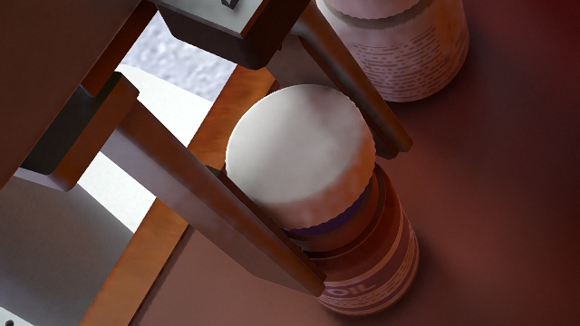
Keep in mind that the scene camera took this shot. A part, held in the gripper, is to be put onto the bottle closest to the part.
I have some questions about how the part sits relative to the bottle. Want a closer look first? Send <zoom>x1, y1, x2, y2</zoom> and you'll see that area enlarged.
<zoom>190, 70, 410, 290</zoom>
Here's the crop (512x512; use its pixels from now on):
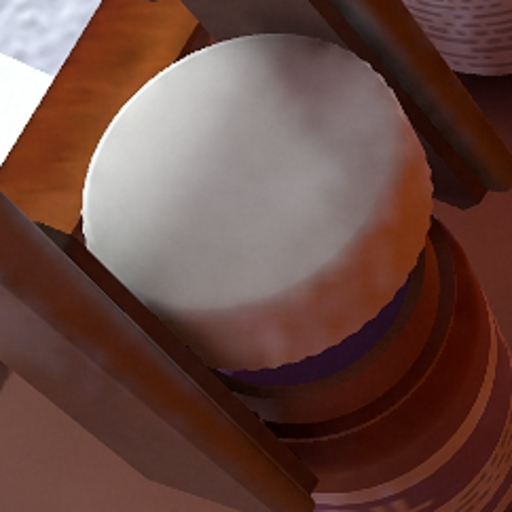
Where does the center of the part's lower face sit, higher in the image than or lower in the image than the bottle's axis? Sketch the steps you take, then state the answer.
Bottom at (270, 222), bottle at (287, 266)
Gap along the axis ≈ 7.0 mm
Pushed straight on, it lands at (285, 245)
Its miss has a component of 21.5 px up in the image
Scale that way ≈ 8.38 px/mm
Offset = 21.5 / 8.38 = 2.6 mm
Final answer: Higher
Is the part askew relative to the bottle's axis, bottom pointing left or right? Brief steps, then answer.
Bottom at (270, 222)
10 mm back along its center line: (240, 174)
If it were straight, that would be at (249, 188)
The difference has a component of 10.3 px left
At about 9.23 px/mm, that's 10.3 / 9.23 = 1.1 mm
Its rear end leans asin(1.1 / 10) = 6° that way, so its bottom points right
Final answer: Right
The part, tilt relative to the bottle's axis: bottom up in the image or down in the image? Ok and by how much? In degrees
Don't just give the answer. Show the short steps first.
Bottom at (270, 222)
10 mm back along its center line: (240, 174)
If it were straight, that would be at (249, 188)
The difference has a component of 16.3 px up in the image
At about 8.68 px/mm, that's 16.3 / 8.68 = 1.9 mm
Its rear end leans asin(1.9 / 10) = 11° that way, so its bottom points down in the image
Final answer: Down, 11°
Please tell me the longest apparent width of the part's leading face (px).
339 px
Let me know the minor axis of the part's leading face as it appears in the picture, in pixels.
266 px
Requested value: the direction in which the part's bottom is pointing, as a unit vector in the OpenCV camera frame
[0.34, 0.52, 0.79]
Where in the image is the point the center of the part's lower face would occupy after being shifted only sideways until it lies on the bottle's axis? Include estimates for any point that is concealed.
(273, 244)
